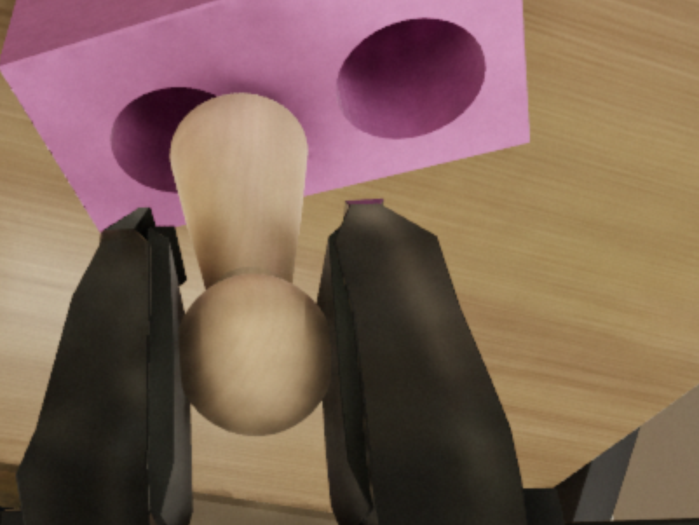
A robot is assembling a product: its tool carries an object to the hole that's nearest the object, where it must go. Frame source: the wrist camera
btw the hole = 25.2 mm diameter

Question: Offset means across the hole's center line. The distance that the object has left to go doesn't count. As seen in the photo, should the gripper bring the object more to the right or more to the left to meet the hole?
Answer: It should bring it more to the left.

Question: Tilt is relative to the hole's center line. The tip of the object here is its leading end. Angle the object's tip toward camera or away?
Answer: toward

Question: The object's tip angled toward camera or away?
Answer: away

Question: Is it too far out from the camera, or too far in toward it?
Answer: Too far in toward the camera, 1 mm.

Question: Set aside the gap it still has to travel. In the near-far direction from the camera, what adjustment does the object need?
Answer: Move it farther from the camera.
